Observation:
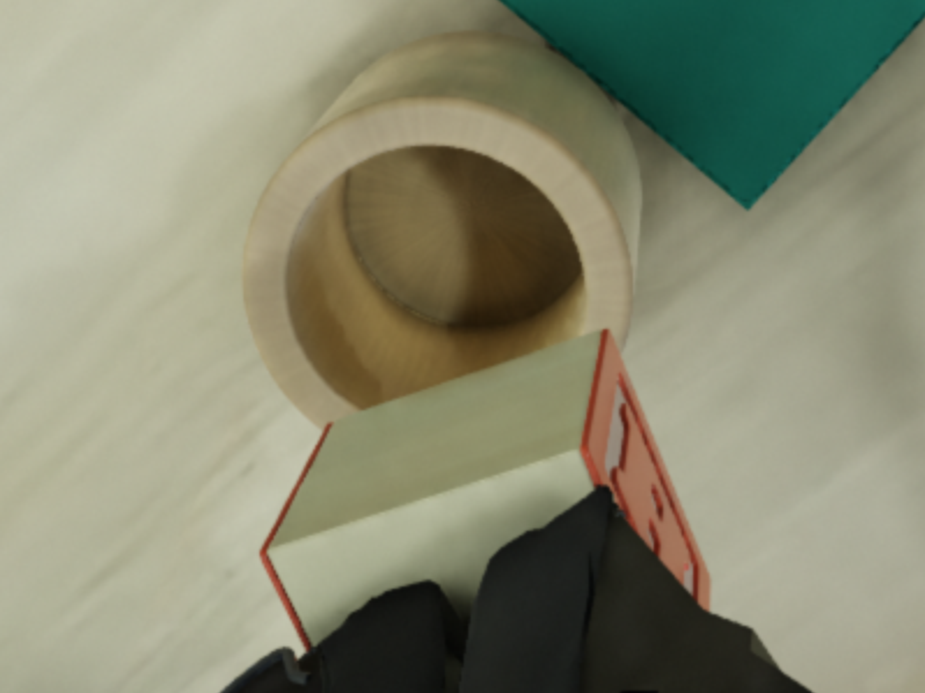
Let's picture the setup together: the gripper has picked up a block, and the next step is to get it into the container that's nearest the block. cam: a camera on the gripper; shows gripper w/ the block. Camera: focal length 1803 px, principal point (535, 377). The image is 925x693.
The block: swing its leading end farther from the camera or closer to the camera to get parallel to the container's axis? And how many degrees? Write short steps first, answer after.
Leading end at (520, 500)
10 mm back along its center line: (509, 545)
If it were straight, that would be at (511, 543)
The difference has a component of 2.7 px farther from the camera
At about 9.48 px/mm, that's 2.7 / 9.48 = 0.3 mm
Its back end leans asin(0.3 / 10) = 2° that way, so its leading end points closer to the camera
So: Farther, 2°
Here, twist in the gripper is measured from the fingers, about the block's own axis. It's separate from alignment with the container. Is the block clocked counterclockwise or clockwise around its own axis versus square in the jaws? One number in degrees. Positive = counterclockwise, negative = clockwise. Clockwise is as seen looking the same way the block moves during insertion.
-4
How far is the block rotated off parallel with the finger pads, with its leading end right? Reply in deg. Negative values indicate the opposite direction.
0
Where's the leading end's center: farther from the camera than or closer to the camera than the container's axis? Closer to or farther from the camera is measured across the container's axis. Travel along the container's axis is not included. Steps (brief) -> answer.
Leading end at (520, 500), container at (435, 293)
Gap along the axis ≈ 86.8 mm
Pushed straight in, it lands at (570, 254)
Its miss has a component of 77.6 px closer to the camera
Scale that way ≈ 6.51 px/mm
Offset = 77.6 / 6.51 = 11.9 mm
So: Closer
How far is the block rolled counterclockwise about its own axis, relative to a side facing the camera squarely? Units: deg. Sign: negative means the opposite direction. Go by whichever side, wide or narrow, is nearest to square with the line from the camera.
35
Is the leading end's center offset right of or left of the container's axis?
Right
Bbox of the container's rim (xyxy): [286, 146, 585, 432]
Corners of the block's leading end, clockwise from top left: (327, 421), (608, 325), (711, 578), (439, 661)
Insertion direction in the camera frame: [0.08, -0.35, 0.93]
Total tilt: 2°
